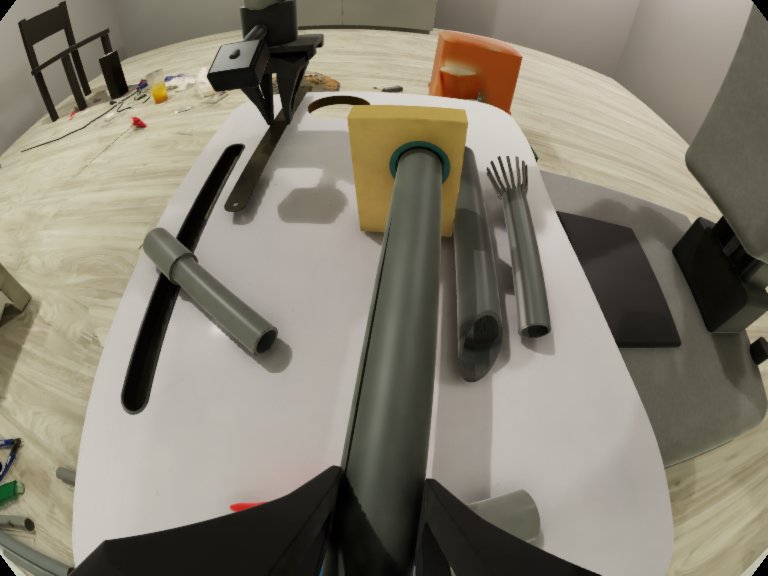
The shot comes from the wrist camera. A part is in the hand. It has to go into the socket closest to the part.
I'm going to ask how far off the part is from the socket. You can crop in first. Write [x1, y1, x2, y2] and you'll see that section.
[350, 150, 520, 320]
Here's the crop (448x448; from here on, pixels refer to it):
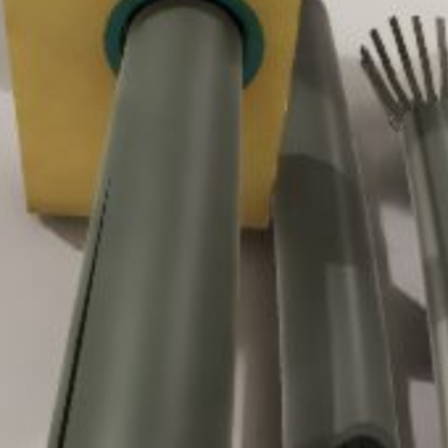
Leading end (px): x=184, y=45
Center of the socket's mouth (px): x=183, y=46
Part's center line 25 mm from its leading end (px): x=178, y=104
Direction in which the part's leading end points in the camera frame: [0.13, -0.79, 0.59]
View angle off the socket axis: 32.8°
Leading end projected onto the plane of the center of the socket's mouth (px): x=184, y=40
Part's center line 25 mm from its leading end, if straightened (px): x=179, y=106

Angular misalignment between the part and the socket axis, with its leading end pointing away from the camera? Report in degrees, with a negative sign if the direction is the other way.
1.3

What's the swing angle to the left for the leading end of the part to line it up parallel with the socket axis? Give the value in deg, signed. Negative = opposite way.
0.9

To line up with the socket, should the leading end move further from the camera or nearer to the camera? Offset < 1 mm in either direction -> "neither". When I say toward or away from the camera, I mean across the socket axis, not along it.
Further

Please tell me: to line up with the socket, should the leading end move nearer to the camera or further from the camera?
Further
